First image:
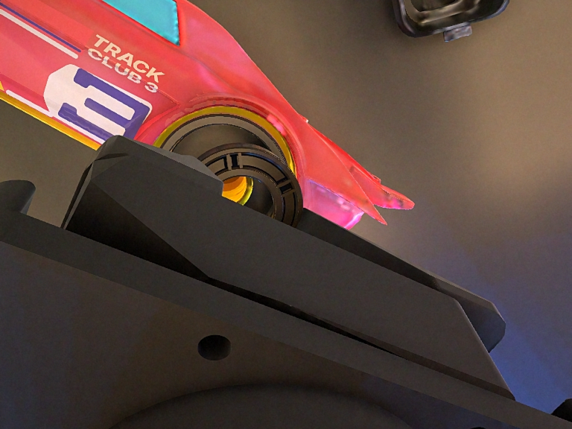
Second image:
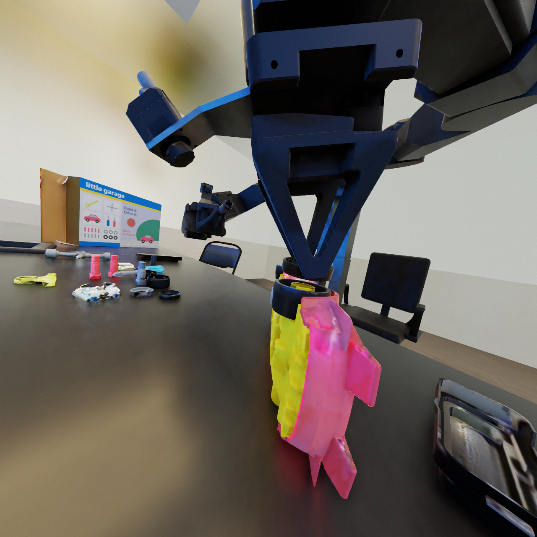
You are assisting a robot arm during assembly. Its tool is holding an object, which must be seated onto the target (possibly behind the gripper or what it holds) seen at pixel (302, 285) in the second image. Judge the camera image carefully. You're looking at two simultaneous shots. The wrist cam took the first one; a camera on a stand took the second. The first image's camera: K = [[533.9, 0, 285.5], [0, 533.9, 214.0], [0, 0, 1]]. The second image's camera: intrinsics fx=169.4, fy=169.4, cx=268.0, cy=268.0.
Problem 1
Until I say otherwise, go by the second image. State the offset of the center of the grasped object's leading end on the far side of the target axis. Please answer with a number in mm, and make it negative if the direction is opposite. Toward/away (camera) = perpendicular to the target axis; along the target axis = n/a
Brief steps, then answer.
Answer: Leading end at (305, 273), target at (302, 285)
Gap along the axis ≈ 11.1 mm
Pushed straight on, it lands at (303, 286)
Its miss has a component of 1.4 px closer to the camera
Scale that way ≈ 0.23 px/mm
Offset = 1.4 / 0.23 = 6.1 mm
=> -6.1
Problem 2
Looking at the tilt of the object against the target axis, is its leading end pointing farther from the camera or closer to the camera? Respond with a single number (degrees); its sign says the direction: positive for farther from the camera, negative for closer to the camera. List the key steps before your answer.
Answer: If it were straight, the object would be seen about 84° from end-on
It's seen about 76° from end-on
Its rear end leans 84 - 76 = 8° closer to the camera, so its leading end points farther from the camera
=> +8
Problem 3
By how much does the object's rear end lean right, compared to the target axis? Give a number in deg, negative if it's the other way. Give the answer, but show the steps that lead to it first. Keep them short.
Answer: Leading end at (305, 273)
10 mm back along its center line: (308, 260)
If it were straight, that would be at (308, 260)
The difference has a component of 0.2 px right
At about 1.31 px/mm, that's 0.2 / 1.31 = 0.2 mm
Its rear end leans asin(0.2 / 10) = 1° that way, so its leading end points left
=> +1
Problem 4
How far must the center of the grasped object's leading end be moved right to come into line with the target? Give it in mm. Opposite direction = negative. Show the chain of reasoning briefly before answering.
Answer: Leading end at (305, 273), target at (302, 285)
Gap along the axis ≈ 11.1 mm
Pushed straight on, it lands at (303, 286)
Its miss has a component of 0.5 px right
Scale that way ≈ 1.25 px/mm
Offset = 0.5 / 1.25 = 0.4 mm
=> -0.4
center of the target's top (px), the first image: (223, 184)
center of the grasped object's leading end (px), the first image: (237, 202)
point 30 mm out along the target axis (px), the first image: (221, 204)
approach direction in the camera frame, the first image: [-0.10, -0.24, 0.97]
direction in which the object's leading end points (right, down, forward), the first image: [-0.20, -0.31, 0.93]
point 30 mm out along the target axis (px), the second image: (309, 249)
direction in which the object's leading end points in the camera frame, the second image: [-0.14, 0.96, 0.25]
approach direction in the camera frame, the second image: [-0.16, 0.98, 0.12]
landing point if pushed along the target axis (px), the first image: (237, 194)
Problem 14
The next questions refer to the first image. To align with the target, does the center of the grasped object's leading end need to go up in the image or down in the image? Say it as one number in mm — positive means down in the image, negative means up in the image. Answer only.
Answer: -3.8
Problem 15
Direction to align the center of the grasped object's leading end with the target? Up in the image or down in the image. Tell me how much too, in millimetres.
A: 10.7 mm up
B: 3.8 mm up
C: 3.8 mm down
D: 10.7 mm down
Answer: B
